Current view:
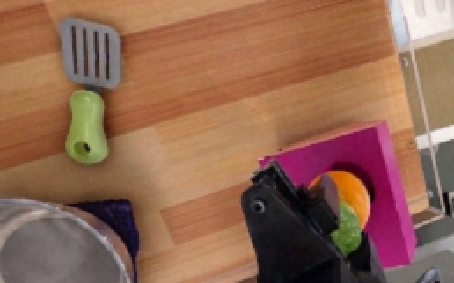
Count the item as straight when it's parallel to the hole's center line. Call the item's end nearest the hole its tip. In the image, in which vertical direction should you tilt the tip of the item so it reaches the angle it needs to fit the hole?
Down

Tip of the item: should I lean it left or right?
Right.
